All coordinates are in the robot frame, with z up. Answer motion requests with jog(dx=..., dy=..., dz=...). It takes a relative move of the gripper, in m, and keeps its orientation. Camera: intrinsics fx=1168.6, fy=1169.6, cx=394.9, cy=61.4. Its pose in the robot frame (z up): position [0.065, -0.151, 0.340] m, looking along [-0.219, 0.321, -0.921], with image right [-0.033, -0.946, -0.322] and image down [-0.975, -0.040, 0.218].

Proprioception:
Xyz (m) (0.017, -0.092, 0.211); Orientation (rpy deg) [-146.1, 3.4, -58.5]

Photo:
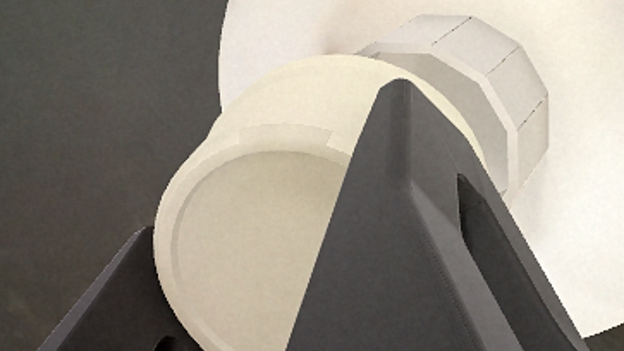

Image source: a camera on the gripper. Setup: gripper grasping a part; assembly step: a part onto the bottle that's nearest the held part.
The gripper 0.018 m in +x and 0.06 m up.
jog(dx=0.018, dy=0.000, dz=0.060)
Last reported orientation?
[-146.1, 3.4, -58.5]
